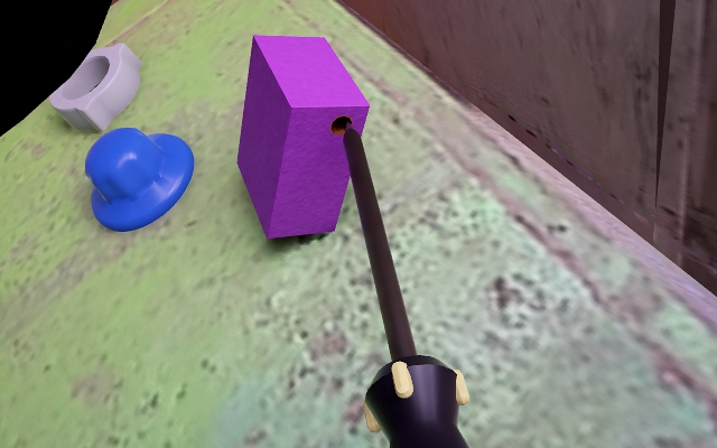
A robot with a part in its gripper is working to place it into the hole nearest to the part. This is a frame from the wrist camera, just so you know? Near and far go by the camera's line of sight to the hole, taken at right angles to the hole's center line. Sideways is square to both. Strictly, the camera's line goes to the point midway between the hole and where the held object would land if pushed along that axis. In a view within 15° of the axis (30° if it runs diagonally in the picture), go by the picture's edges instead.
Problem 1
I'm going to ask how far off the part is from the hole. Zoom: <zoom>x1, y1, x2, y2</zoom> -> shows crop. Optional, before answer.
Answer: <zoom>290, 60, 410, 180</zoom>
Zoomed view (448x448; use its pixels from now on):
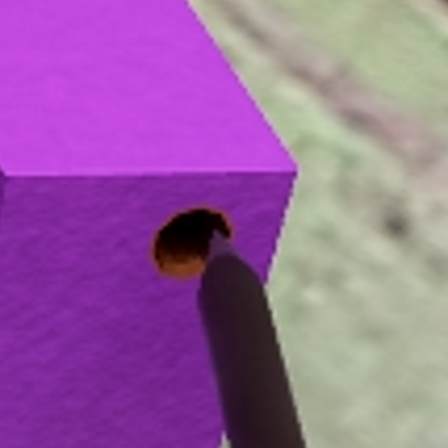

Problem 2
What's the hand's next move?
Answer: Tilt the part's tail end 11° right and 8° away from the camera, pivoting on its leading end. Move the part 2 mm left and 4 mm away from the camera. Then guide it straight in.
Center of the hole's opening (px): (191, 242)
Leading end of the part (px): (214, 226)
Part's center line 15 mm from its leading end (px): (239, 330)
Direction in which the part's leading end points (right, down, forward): [-0.15, -0.69, 0.71]
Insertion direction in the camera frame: [-0.37, -0.68, 0.63]
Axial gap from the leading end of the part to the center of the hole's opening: 4 mm
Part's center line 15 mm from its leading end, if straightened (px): (277, 330)
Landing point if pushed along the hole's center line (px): (199, 202)
